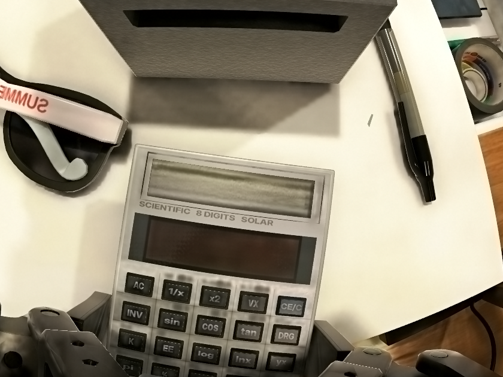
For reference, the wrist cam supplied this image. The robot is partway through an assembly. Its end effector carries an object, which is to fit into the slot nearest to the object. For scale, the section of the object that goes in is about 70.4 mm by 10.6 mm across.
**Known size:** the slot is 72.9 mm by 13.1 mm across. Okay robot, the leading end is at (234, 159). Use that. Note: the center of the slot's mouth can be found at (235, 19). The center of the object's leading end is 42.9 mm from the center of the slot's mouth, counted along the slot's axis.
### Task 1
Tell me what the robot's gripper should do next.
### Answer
Tilt the object's rear end 5 deg right, pivoting on its leading end. Shift the object 1.8 mm left and 22.0 mm towards the camera. Then slide it straight in.
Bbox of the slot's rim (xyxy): [122, 10, 348, 33]
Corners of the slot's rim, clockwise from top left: (122, 10), (348, 16), (339, 33), (132, 27)
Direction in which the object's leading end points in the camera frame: [0.14, -0.97, 0.22]
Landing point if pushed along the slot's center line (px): (239, 45)
